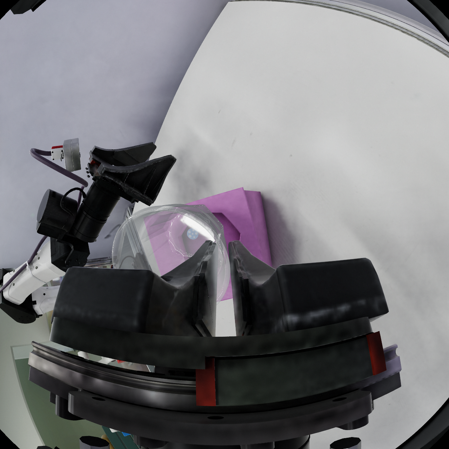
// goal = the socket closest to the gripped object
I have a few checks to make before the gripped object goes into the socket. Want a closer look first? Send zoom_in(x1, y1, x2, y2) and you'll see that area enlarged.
zoom_in(130, 150, 280, 300)
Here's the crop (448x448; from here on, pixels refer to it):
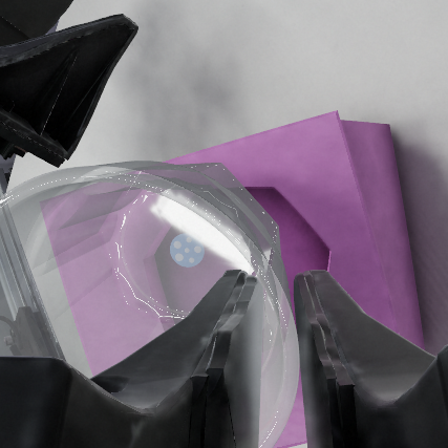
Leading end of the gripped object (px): (187, 249)
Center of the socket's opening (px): (236, 277)
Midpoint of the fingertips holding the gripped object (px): (276, 264)
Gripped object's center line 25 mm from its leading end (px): (171, 270)
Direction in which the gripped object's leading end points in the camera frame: [0.06, -0.23, 0.97]
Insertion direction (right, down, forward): [0.06, -0.07, 1.00]
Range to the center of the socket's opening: 22.7 cm
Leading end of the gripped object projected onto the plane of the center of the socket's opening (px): (191, 247)
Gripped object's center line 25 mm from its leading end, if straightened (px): (171, 258)

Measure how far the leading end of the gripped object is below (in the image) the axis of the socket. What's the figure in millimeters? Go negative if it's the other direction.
-11

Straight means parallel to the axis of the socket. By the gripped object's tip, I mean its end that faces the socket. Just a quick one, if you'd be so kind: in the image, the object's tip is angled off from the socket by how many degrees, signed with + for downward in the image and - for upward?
-8.9°

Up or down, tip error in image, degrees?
Up 8.9°
